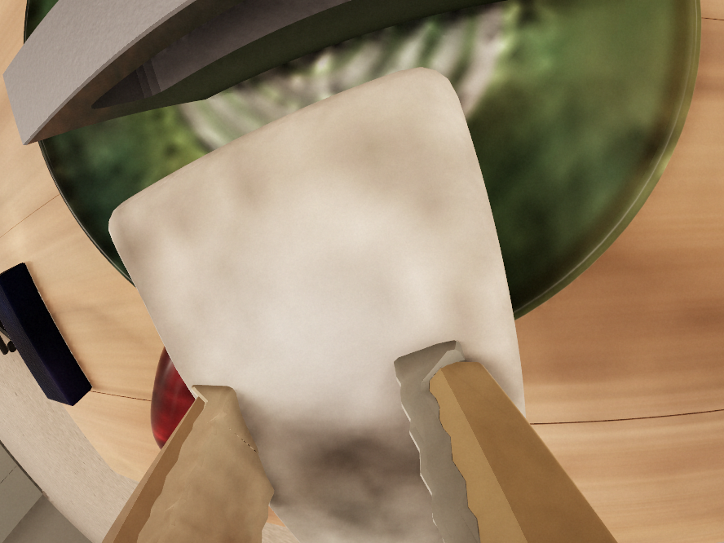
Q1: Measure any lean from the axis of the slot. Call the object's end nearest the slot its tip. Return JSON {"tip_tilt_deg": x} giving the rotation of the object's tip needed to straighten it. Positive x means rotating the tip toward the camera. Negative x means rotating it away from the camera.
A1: {"tip_tilt_deg": 6}
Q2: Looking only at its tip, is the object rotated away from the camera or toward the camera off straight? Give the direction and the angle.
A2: Away from the camera, 6°
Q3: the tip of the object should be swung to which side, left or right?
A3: right
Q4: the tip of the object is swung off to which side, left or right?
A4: left
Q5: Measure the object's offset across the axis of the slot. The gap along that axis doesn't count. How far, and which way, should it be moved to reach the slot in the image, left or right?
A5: 2.3 mm right
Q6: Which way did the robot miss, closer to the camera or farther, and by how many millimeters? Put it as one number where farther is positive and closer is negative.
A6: -6.7 mm
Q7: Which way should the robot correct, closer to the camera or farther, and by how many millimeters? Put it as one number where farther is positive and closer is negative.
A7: +6.7 mm
